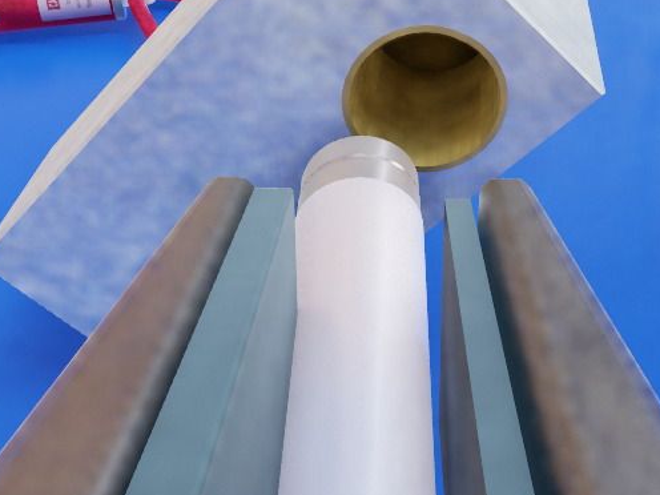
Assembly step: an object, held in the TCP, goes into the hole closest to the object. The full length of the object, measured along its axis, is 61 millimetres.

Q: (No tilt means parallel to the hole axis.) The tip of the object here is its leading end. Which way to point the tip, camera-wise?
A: Away from the camera.

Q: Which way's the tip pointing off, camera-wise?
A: Toward the camera.

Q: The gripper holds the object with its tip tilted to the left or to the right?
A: The tip is tilted to the left.

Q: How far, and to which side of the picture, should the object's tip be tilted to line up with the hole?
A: 4° to the right

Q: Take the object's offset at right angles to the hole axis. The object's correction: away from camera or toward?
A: Toward the camera.

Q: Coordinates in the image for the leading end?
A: (360, 176)

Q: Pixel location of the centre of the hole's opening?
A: (423, 102)

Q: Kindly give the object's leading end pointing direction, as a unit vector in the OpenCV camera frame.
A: [0.05, -0.64, 0.77]

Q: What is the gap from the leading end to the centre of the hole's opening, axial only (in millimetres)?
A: 10

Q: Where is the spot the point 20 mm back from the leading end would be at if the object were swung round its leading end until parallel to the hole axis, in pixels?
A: (336, 299)

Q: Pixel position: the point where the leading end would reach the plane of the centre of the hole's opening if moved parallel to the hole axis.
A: (369, 129)

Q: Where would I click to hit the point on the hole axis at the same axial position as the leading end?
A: (418, 148)
